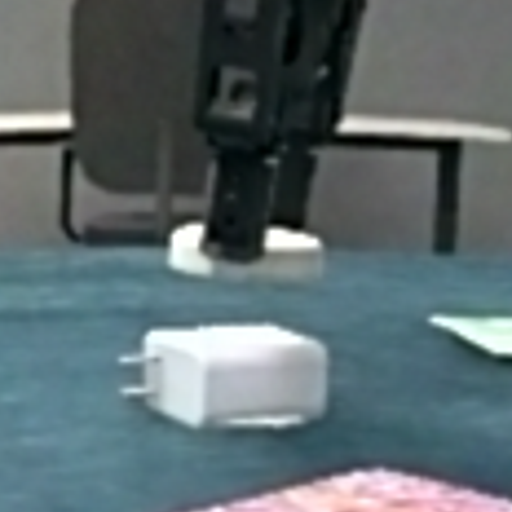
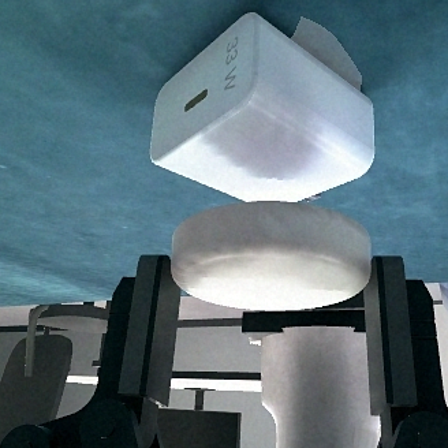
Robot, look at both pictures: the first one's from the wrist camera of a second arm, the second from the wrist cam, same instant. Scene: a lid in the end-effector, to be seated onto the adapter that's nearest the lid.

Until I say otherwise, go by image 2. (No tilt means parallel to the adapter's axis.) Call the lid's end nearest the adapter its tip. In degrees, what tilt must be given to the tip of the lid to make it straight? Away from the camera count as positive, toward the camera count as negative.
-3°

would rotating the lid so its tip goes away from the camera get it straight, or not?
no

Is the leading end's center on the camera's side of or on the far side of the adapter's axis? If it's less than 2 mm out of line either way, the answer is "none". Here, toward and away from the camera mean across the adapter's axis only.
camera's side

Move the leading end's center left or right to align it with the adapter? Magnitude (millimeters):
left, 3.9 mm

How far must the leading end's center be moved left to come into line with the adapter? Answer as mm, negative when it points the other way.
3.9
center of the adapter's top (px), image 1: [234, 336]
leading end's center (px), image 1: [246, 269]
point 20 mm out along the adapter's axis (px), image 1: [235, 284]
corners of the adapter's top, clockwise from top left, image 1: [146, 332], [266, 324], [325, 342], [199, 351]
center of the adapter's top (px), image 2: [259, 170]
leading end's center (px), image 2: [270, 245]
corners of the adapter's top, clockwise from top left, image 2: [150, 165], [244, 103], [368, 175], [269, 213]
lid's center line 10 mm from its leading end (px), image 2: [269, 279]
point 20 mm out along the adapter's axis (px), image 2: [257, 230]
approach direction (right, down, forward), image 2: [0.05, -0.96, 0.27]
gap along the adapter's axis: 26.4 mm
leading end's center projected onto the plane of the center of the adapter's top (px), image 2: [272, 162]
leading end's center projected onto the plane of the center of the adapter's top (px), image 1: [244, 339]
